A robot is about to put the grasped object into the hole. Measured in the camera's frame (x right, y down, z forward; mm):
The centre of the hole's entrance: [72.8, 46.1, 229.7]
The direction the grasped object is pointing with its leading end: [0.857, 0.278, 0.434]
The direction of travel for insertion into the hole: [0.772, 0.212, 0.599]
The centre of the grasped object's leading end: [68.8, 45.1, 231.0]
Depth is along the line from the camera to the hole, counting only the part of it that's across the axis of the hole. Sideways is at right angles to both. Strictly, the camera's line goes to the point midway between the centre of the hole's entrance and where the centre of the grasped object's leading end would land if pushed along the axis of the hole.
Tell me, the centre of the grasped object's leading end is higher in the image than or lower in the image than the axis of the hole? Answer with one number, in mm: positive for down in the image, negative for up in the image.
-1
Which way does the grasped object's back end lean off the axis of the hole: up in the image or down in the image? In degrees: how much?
up, 4.3 deg
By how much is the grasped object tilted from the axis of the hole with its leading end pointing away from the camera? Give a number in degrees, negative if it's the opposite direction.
-10.5
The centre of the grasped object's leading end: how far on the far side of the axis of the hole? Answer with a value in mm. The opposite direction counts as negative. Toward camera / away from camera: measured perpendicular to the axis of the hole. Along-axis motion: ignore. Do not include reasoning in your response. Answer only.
+3
